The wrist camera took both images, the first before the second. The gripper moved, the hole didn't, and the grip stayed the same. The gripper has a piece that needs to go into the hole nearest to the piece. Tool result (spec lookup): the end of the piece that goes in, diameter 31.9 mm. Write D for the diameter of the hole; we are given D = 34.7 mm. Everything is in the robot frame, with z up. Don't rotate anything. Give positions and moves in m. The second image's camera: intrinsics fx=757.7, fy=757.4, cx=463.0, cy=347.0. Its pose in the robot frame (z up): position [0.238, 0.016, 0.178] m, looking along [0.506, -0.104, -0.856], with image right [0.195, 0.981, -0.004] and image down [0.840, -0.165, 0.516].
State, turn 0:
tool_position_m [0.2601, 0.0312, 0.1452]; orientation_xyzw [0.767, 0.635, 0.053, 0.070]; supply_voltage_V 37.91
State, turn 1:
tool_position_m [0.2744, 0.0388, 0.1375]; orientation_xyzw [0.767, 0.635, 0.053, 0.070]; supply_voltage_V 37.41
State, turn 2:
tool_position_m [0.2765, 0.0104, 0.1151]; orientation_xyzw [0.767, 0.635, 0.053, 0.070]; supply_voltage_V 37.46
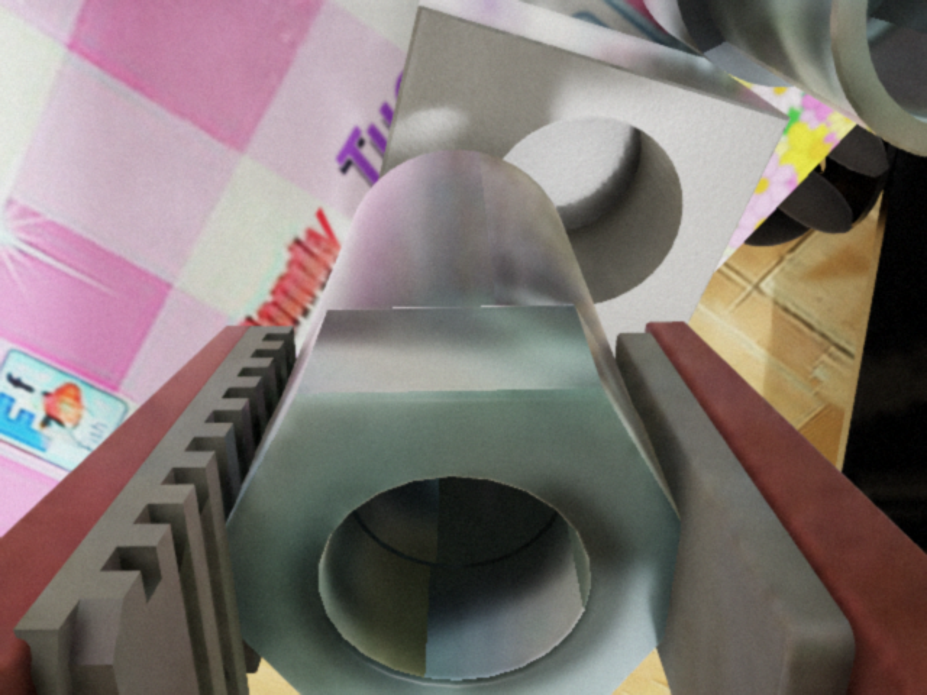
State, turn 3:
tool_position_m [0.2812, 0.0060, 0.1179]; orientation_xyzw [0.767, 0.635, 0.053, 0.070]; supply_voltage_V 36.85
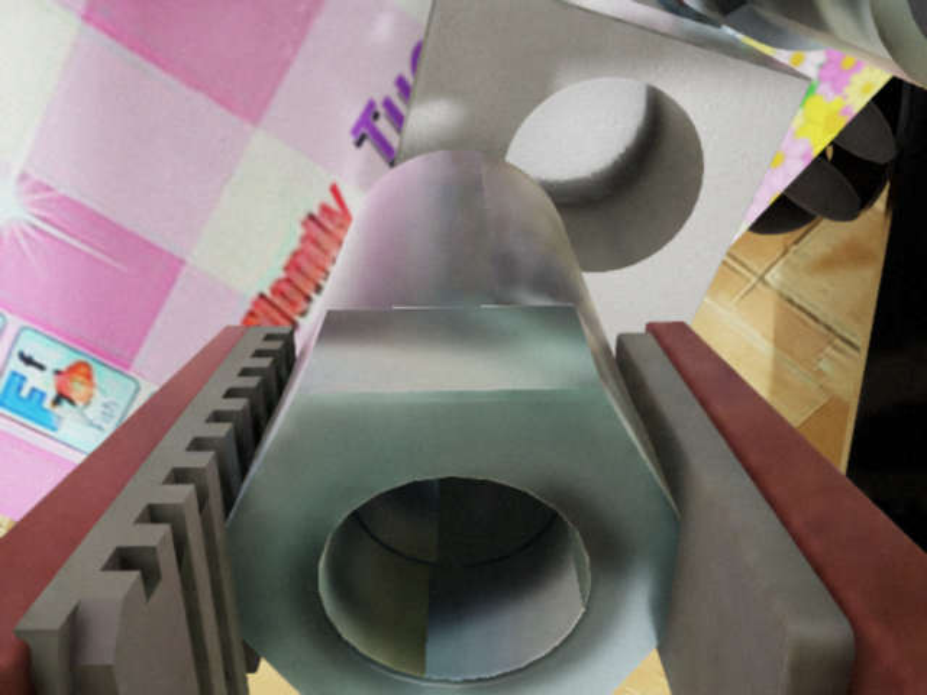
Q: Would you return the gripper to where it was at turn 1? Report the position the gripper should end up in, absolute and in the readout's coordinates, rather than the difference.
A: [0.2744, 0.0388, 0.1375]

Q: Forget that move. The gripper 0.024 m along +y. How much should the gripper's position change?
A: [0.0000, 0.0240, 0.0000]
